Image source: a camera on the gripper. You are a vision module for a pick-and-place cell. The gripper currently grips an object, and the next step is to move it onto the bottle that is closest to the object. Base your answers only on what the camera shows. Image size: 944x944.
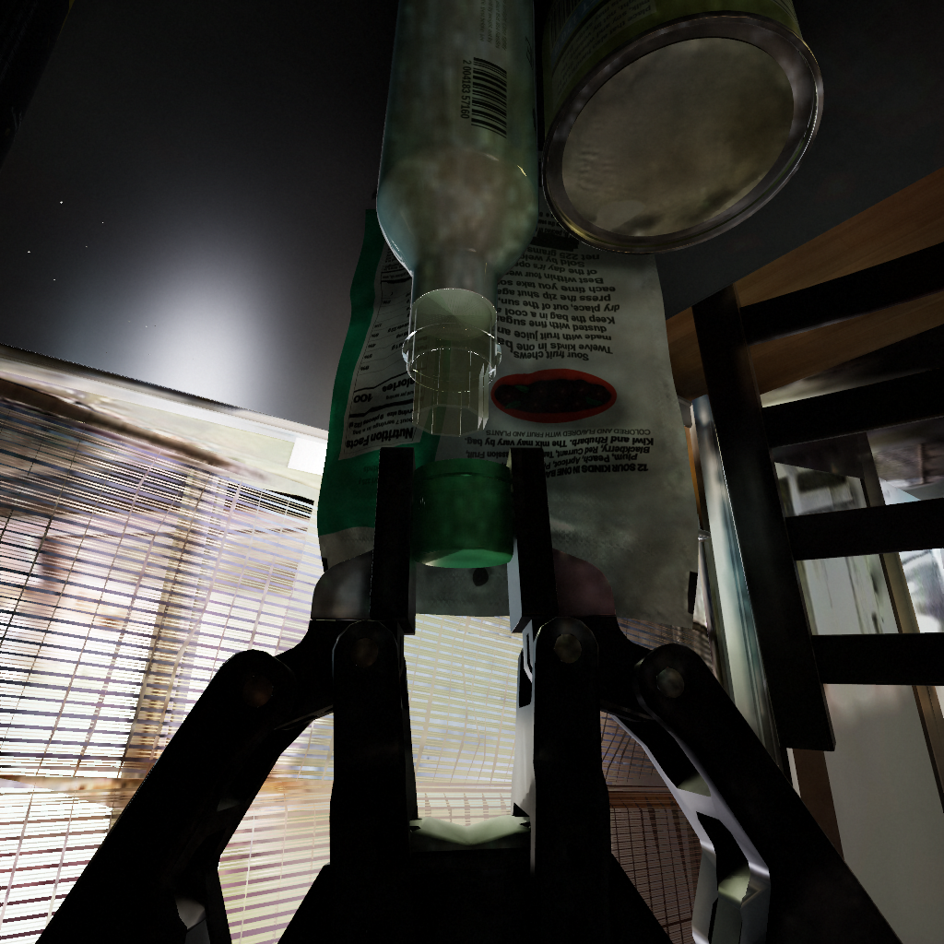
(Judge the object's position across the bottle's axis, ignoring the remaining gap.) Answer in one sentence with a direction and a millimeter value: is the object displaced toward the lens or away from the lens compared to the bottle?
It is displaced 5.2 mm toward the lens.

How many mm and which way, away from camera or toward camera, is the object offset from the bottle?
5.2 mm toward the camera.

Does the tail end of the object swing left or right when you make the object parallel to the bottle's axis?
Left
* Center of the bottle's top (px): (449, 421)
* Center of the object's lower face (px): (463, 476)
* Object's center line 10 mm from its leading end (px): (463, 517)
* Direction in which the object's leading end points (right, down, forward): [0.00, -0.94, 0.35]
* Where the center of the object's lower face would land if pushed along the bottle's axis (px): (465, 413)
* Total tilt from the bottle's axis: 1.6°
